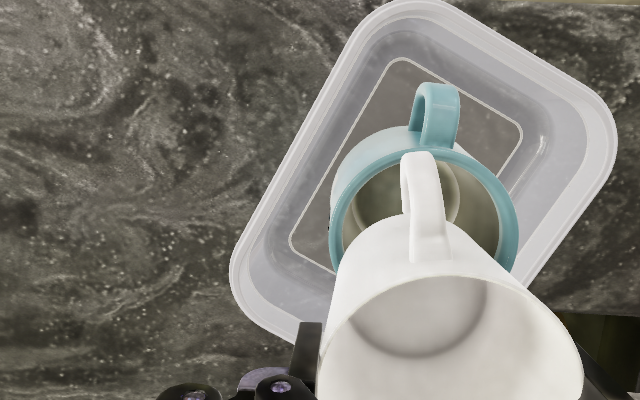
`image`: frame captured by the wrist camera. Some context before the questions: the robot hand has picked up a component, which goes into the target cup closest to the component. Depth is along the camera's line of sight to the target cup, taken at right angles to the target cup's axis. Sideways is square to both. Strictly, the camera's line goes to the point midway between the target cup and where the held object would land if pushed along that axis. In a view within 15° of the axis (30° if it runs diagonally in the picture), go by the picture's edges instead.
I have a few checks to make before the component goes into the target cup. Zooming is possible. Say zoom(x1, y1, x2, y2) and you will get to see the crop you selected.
zoom(170, 10, 560, 400)
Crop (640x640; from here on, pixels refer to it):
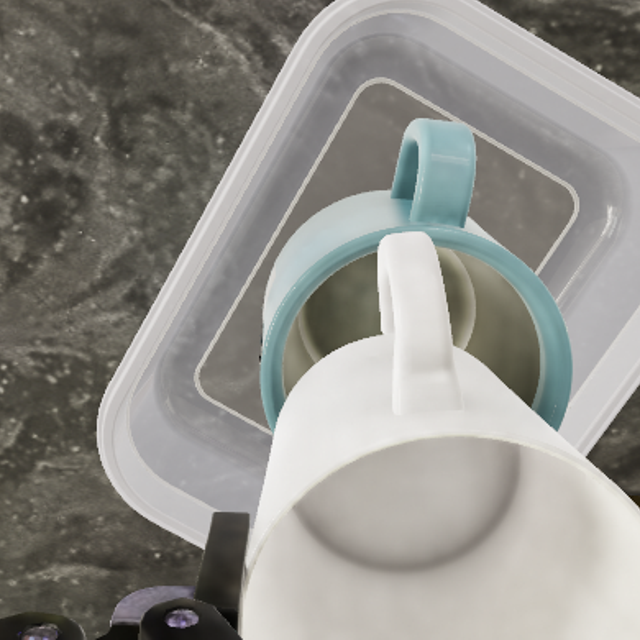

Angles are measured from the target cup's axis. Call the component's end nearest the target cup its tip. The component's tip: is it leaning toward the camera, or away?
away

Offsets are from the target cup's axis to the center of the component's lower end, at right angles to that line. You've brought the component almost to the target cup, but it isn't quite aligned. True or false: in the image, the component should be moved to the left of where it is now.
False

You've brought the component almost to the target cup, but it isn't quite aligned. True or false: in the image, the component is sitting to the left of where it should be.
True

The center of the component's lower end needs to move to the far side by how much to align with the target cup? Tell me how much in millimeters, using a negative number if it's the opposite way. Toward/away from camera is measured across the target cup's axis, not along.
-16.0

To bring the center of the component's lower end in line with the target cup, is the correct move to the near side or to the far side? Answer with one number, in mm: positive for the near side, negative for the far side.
16.0

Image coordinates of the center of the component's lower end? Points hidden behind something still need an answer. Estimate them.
(396, 454)

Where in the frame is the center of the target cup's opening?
(414, 380)

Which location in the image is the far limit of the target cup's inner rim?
(456, 504)

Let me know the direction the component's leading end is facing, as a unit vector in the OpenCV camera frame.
[0.07, -0.20, 0.98]

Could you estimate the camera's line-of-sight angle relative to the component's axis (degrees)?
22

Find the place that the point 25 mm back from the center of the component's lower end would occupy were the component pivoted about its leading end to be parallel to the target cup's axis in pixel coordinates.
(409, 497)

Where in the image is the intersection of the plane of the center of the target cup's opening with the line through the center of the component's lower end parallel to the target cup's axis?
(394, 446)
